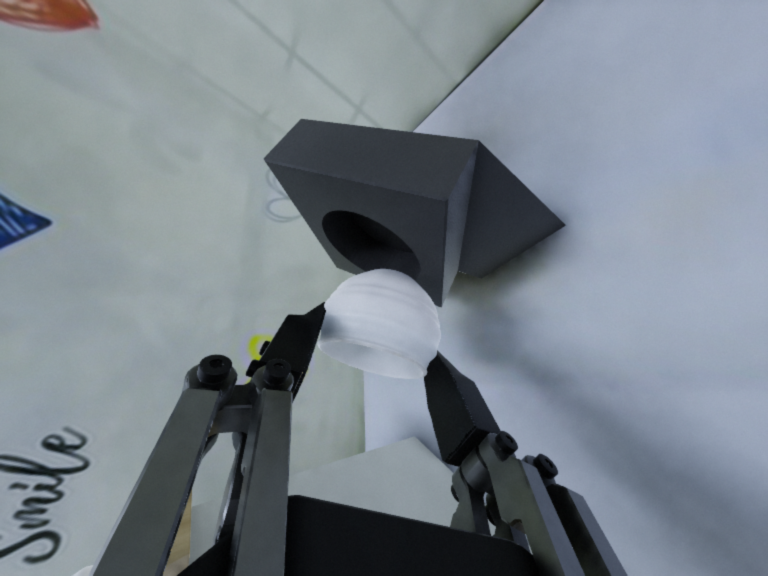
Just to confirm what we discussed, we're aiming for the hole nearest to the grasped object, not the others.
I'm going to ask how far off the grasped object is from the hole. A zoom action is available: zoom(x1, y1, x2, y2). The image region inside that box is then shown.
zoom(220, 80, 580, 440)
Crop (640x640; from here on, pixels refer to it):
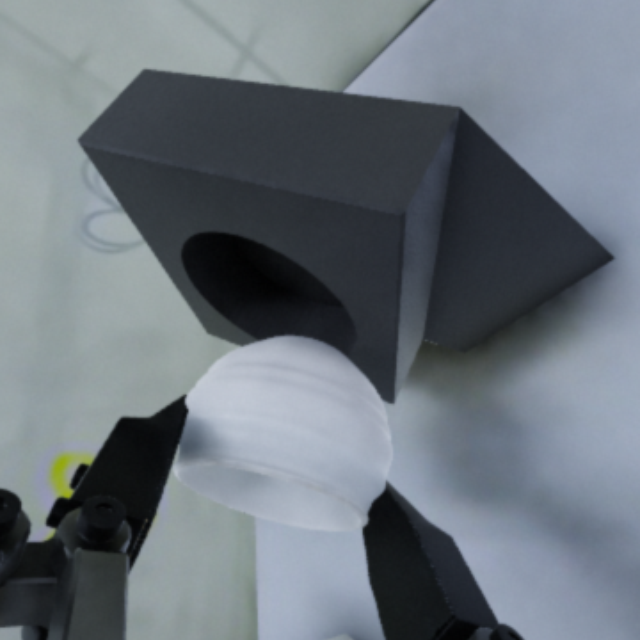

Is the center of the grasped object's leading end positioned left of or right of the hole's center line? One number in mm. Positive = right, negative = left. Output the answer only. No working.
20.7

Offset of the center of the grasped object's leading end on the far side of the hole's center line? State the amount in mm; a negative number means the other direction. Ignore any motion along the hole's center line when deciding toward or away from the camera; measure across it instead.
-7.6

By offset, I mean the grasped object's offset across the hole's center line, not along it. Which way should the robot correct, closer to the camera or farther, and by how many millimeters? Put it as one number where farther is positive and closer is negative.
+7.6 mm

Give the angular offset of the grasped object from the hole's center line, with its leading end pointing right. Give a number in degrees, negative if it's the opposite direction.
-10

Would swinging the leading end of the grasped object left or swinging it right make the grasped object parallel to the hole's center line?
right

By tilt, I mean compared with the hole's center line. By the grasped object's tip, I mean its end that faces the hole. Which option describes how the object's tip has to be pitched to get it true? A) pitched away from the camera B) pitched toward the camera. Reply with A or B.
B

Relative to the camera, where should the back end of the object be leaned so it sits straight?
Away from the camera

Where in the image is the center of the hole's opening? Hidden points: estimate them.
[267, 305]

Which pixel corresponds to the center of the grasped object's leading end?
[305, 363]

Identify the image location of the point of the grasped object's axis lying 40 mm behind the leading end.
[272, 484]

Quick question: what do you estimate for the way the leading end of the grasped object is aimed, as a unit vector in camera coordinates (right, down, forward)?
[0.24, -0.84, 0.49]

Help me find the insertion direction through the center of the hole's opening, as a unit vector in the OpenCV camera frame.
[0.45, -0.83, 0.33]

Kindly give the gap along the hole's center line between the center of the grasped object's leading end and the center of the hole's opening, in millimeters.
14.4 mm

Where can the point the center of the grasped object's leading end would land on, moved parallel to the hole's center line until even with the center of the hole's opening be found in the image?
[324, 327]
